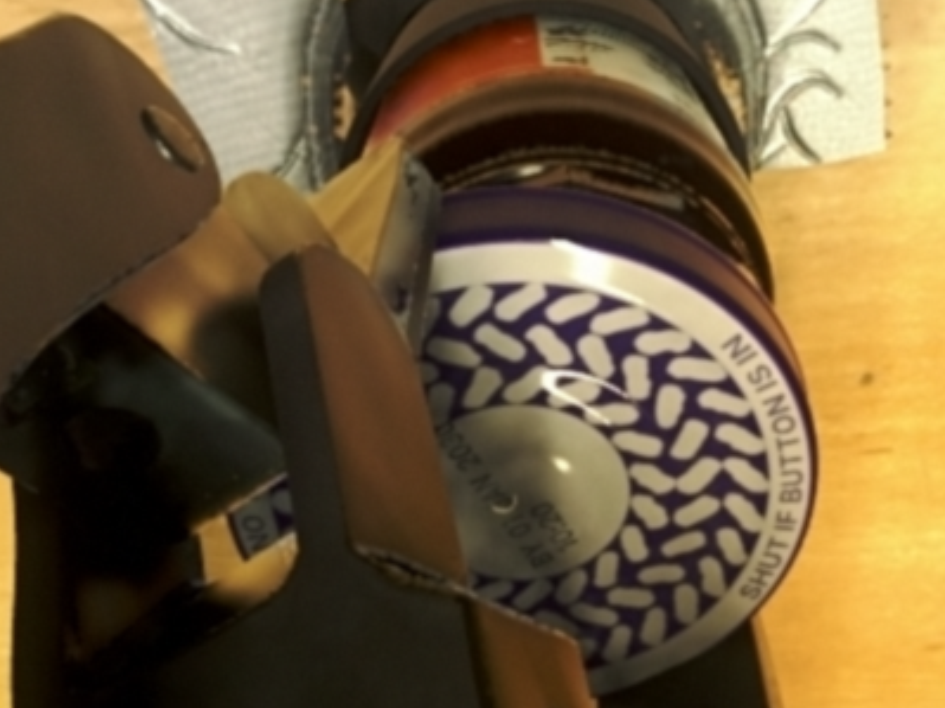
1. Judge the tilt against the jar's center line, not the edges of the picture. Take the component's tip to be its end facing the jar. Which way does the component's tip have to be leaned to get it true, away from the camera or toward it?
Away

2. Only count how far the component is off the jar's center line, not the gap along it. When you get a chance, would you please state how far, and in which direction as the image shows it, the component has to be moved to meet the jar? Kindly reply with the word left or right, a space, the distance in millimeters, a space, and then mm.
right 5.8 mm

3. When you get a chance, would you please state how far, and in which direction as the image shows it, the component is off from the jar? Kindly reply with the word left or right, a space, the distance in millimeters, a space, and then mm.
left 5.8 mm

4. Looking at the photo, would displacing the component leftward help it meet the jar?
No

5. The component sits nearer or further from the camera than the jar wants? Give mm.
Nearer, 6.6 mm.

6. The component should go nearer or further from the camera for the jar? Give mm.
Further, 6.6 mm.
